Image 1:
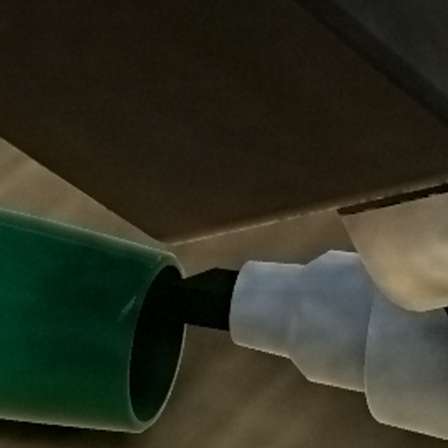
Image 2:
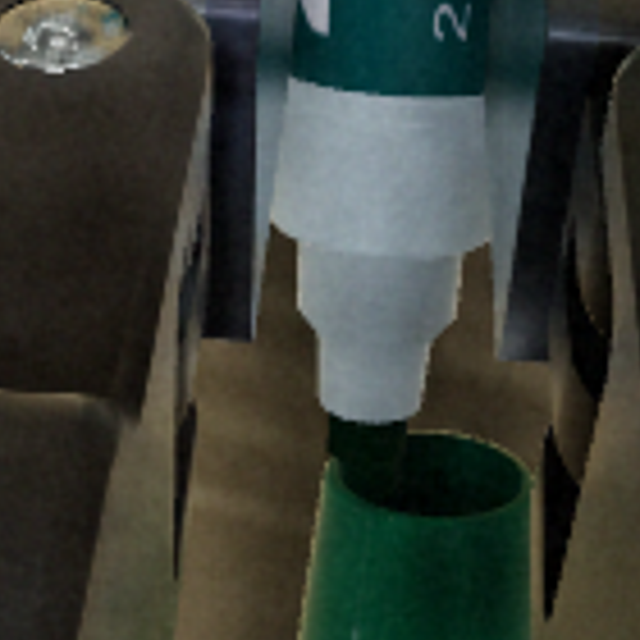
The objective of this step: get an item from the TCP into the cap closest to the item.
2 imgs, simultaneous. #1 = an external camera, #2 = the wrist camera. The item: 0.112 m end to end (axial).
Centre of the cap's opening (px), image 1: x=157, y=343
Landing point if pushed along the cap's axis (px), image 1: x=172, y=295
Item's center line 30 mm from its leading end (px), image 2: x=408, y=72
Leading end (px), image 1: x=173, y=296
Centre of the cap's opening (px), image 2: x=431, y=473
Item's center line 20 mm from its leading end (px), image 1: x=398, y=333
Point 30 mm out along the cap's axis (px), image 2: x=460, y=70
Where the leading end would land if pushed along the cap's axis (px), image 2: x=377, y=484
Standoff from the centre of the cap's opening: 0 mm
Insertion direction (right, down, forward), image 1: [-0.93, -0.18, 0.32]
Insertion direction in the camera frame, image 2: [-0.07, 0.99, 0.13]
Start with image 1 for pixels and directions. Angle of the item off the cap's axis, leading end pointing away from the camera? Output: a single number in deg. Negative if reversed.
1
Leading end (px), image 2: x=377, y=482
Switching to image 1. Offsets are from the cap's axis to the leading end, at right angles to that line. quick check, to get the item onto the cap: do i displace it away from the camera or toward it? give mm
toward the camera, 2 mm
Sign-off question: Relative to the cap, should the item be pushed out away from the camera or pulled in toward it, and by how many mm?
In toward the camera, 2 mm
